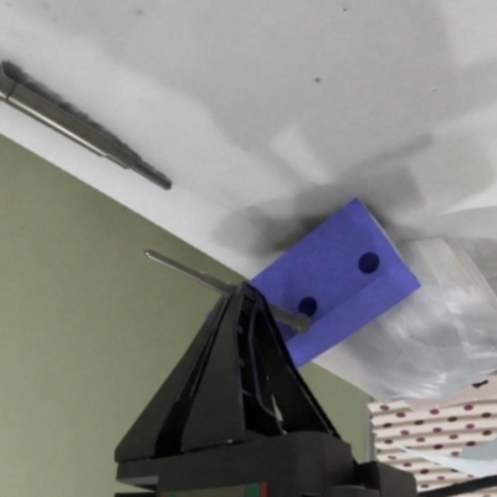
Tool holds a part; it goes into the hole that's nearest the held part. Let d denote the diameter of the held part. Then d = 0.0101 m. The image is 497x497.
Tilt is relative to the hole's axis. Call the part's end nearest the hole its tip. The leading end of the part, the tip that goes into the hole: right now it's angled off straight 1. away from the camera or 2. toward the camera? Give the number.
2
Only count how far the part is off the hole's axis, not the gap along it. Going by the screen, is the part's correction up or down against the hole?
The correction is up on the screen.
